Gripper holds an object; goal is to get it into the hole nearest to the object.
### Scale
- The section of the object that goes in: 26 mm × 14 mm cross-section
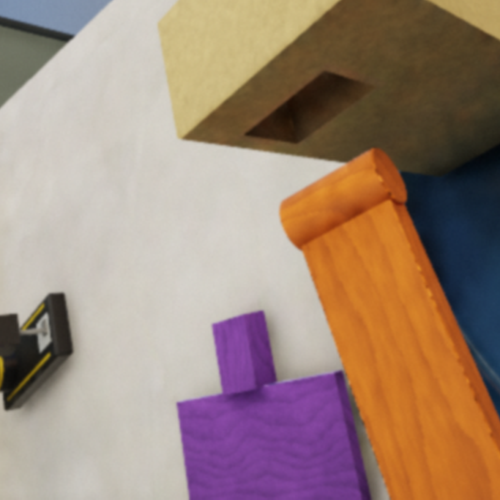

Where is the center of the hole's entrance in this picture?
(309, 111)

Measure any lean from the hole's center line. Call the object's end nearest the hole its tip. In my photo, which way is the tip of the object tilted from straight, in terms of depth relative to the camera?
Toward the camera

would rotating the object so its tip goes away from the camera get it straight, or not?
yes

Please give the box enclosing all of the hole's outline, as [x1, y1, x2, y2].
[243, 70, 376, 144]

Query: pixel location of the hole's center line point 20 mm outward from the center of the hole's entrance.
(330, 180)

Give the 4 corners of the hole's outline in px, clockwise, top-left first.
(243, 135), (324, 70), (376, 86), (297, 144)

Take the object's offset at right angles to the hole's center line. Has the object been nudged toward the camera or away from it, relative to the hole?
Toward it

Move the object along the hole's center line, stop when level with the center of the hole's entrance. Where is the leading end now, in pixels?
(308, 96)

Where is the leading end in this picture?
(331, 174)

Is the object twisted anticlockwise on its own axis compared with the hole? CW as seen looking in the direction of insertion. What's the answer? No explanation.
No

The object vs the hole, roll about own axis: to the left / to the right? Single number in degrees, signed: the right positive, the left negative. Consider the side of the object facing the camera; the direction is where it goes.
13

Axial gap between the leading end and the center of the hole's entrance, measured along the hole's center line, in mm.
21 mm

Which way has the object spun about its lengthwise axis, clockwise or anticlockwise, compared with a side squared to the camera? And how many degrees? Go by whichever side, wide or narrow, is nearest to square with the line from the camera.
24° anticlockwise
